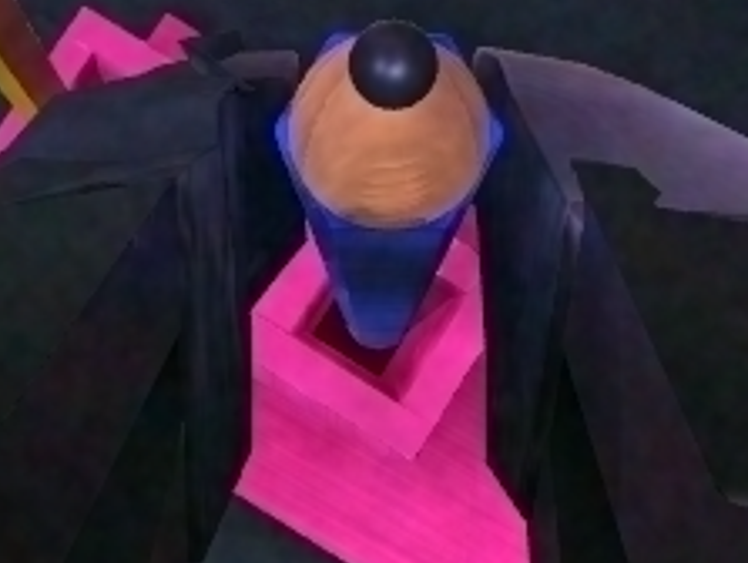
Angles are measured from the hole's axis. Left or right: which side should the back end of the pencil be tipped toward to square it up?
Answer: Right
